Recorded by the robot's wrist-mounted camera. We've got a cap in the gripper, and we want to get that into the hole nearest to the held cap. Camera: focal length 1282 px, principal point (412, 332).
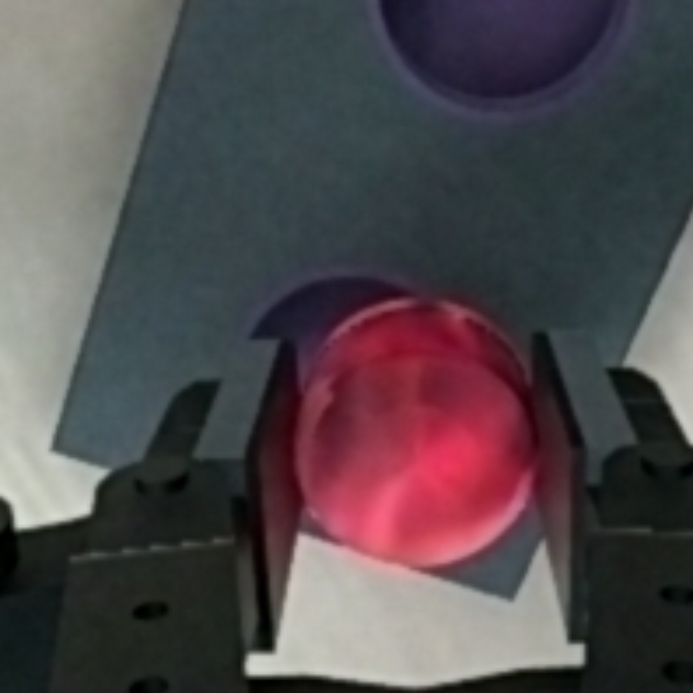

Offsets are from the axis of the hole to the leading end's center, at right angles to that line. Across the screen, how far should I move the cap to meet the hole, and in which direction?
9 mm to the left
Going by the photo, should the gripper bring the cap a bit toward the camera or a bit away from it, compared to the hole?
A bit away from the camera, 5 mm.
